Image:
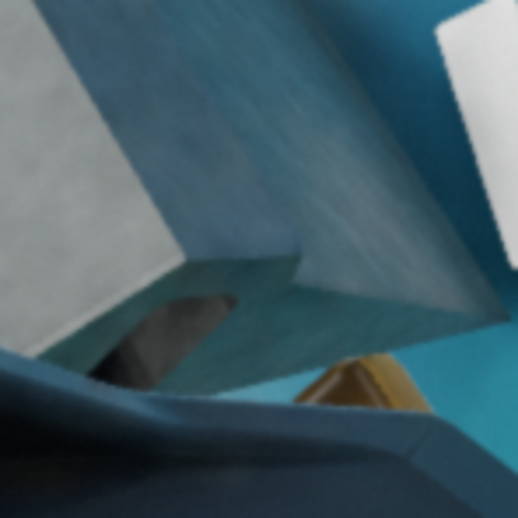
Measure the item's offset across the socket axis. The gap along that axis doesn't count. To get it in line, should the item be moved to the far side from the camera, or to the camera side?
To the camera side, 2.2 mm.
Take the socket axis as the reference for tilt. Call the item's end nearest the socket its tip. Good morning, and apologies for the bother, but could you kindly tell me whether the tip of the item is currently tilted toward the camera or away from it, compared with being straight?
Toward
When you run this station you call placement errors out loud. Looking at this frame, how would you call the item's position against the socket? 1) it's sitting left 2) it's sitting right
2
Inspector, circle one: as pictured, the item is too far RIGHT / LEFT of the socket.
Right
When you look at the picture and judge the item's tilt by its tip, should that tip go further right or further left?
The tip should go further right.
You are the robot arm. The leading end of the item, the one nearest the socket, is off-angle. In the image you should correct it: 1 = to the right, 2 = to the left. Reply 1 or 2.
1
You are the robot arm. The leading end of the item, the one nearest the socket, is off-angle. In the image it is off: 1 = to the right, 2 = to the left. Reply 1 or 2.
2
